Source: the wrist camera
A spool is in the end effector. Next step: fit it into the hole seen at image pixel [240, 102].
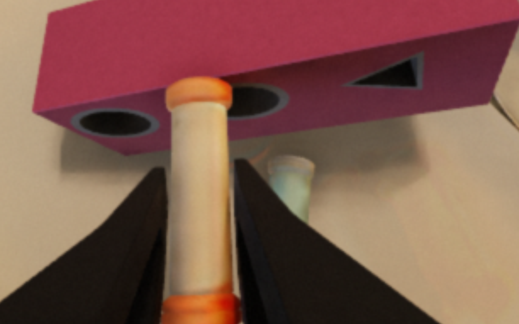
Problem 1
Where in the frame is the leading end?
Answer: (198, 88)

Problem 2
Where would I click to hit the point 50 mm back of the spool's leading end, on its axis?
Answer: (201, 287)

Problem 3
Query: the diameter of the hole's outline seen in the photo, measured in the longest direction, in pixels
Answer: 78 px

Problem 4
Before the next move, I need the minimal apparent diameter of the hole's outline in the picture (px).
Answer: 29 px

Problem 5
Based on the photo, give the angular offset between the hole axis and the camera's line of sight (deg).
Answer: 67.6 degrees

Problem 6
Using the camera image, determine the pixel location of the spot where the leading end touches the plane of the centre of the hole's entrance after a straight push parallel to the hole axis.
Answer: (198, 81)

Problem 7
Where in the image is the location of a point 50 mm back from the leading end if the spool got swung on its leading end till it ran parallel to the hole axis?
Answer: (200, 287)

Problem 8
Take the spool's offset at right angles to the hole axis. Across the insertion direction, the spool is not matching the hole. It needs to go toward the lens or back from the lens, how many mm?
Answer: Back from the lens, 16.6 mm.

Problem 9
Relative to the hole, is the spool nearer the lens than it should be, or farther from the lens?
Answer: Nearer

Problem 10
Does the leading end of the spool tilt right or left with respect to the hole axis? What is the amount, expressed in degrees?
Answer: Left, 0.3 degrees

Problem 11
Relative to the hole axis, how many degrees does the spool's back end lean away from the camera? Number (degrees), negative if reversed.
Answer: 1.5
